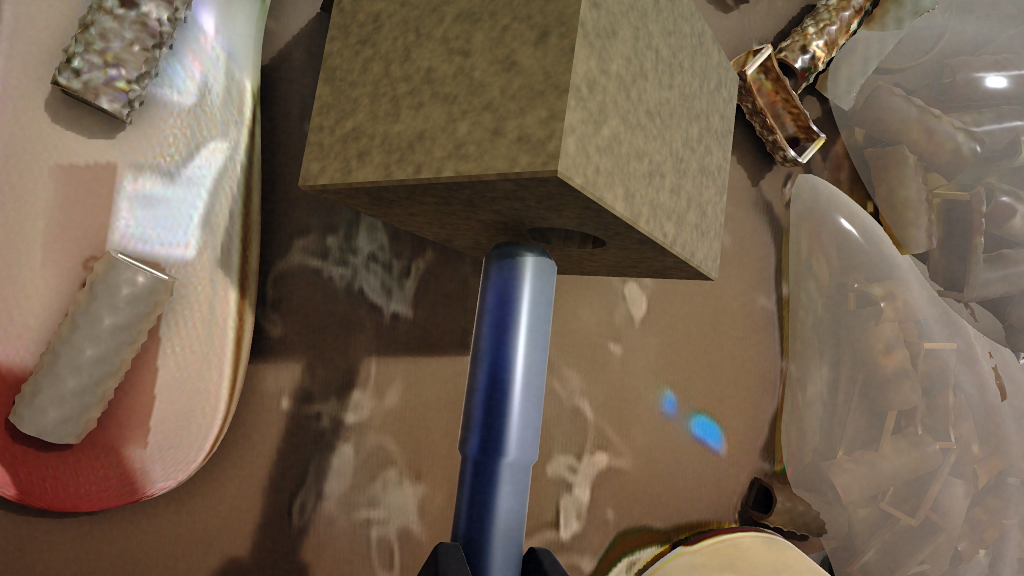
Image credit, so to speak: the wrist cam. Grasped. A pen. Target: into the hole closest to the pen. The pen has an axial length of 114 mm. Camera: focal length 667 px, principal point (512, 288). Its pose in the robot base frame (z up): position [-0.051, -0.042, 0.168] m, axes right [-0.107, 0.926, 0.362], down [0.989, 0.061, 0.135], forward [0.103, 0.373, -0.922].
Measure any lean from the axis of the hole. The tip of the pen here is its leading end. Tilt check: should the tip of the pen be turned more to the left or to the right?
right
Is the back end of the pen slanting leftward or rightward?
It slants rightward.
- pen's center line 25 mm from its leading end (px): (504, 395)
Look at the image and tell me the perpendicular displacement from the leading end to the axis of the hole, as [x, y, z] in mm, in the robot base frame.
[0.3, 6.6, 2.5]
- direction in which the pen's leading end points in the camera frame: [0.12, -0.96, 0.23]
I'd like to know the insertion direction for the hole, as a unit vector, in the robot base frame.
[-0.97, 0.12, -0.20]
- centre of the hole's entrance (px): (564, 238)
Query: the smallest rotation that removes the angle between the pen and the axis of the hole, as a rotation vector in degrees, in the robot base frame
[1, 6, 1]
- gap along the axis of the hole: 3 mm
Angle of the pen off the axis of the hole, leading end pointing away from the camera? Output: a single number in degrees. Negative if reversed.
5.9
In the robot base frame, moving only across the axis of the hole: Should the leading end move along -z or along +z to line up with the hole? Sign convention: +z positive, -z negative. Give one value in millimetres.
2
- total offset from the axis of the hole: 7 mm
